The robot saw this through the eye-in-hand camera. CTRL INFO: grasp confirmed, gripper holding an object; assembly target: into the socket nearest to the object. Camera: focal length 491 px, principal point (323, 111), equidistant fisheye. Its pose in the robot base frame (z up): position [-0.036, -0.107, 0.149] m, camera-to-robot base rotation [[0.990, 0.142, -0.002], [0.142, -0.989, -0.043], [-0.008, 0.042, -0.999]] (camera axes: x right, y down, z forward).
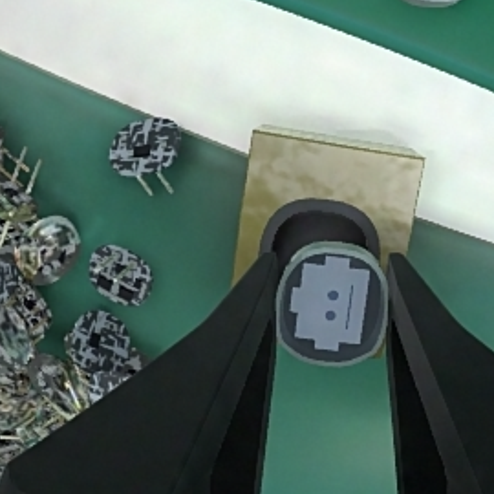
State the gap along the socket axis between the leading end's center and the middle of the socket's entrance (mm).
24.1
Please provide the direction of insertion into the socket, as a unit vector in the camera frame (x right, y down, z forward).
[0.01, -0.04, 1.00]
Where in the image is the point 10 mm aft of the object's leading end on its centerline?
(331, 310)
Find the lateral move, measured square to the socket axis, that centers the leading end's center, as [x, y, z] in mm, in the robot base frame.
[-3.7, -0.5, 0.0]
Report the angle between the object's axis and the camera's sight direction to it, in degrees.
16
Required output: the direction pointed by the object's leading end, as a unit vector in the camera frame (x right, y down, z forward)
[0.02, 0.10, 0.99]
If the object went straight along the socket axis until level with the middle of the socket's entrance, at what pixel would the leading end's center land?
(331, 264)
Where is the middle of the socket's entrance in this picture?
(318, 264)
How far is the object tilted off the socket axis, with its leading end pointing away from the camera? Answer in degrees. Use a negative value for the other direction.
8
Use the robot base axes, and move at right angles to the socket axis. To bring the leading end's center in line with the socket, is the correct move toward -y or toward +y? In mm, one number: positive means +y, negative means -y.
-0.5
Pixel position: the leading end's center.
(332, 298)
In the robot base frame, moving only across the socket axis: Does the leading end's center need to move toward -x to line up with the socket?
yes
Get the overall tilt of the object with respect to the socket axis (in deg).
8
